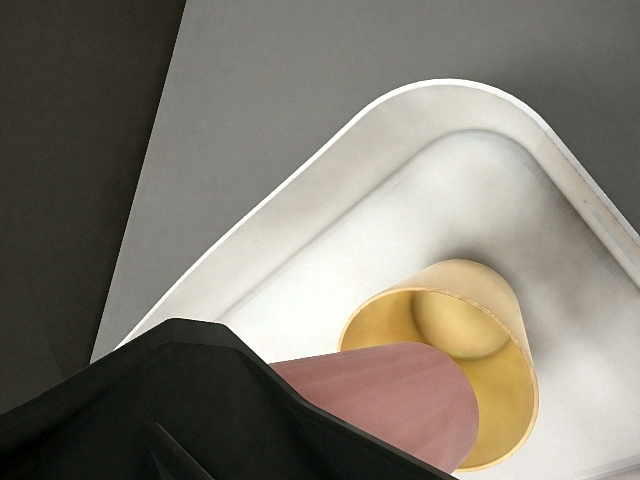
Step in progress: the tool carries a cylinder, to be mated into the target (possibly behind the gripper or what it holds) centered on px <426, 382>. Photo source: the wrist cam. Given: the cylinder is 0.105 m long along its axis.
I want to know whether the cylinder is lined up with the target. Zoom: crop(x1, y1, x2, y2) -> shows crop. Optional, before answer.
crop(200, 110, 570, 480)
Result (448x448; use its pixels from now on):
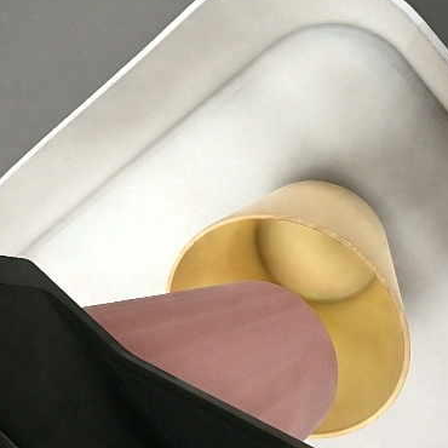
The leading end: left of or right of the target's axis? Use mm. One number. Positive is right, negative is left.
-0.3
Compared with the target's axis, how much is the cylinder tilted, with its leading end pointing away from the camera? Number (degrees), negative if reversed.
+16
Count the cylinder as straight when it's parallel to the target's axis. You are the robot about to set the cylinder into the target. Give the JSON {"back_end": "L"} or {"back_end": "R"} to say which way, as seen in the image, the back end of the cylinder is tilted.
{"back_end": "L"}
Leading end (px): x=259, y=358
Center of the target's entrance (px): x=274, y=329
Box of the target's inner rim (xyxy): [168, 219, 402, 434]
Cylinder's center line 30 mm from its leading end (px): x=211, y=382
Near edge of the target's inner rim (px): x=321, y=232
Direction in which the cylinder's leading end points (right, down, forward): [0.56, 0.13, 0.82]
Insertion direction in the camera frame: [0.46, -0.22, 0.86]
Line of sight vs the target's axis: 33°
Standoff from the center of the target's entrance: 17.3 mm
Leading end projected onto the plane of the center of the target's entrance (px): x=274, y=328
